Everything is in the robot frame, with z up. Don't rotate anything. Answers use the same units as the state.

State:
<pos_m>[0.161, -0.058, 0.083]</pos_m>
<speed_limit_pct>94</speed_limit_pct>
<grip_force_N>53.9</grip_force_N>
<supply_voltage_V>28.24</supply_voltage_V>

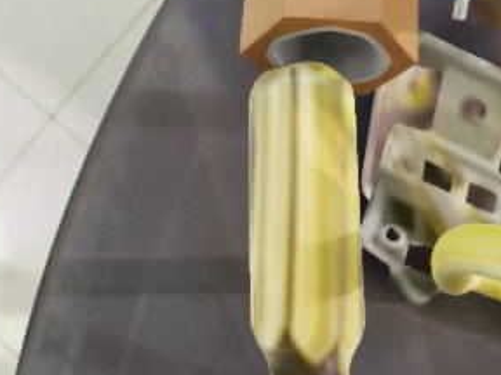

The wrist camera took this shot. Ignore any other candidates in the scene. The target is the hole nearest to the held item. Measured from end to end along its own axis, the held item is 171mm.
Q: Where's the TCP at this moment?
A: [0.161, -0.058, 0.083]
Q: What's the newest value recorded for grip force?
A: 53.9 N
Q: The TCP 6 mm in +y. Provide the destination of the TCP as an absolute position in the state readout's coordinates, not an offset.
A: [0.161, -0.052, 0.083]
